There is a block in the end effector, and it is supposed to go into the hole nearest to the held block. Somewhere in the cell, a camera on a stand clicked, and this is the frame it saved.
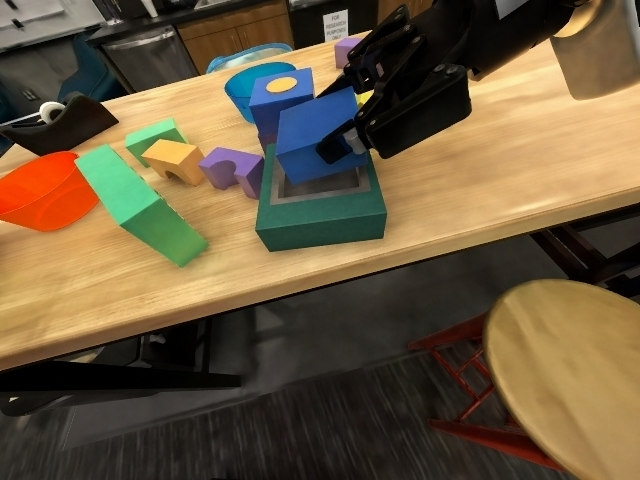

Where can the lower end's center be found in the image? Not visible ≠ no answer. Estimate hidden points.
(326, 151)

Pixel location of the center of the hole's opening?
(317, 165)

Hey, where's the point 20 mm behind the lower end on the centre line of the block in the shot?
(320, 134)

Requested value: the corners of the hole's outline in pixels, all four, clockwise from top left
(281, 148), (351, 137), (362, 186), (277, 198)

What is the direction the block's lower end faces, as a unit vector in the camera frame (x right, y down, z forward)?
[0.31, 0.51, 0.80]

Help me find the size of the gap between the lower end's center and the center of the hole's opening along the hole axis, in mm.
7 mm

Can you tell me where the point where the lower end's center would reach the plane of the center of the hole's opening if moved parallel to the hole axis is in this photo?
(327, 157)

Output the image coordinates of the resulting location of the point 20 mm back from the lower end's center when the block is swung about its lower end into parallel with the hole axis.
(324, 134)

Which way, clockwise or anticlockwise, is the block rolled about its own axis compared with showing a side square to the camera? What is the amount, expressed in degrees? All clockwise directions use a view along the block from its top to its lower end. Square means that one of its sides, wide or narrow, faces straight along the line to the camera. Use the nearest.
clockwise, 9 degrees

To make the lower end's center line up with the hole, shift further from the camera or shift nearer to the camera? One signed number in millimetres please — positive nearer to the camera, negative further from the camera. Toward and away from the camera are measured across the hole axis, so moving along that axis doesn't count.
11

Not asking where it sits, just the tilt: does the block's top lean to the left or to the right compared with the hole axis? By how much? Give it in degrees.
left, 10 degrees

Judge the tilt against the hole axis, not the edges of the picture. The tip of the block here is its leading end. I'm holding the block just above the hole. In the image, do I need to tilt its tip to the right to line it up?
No
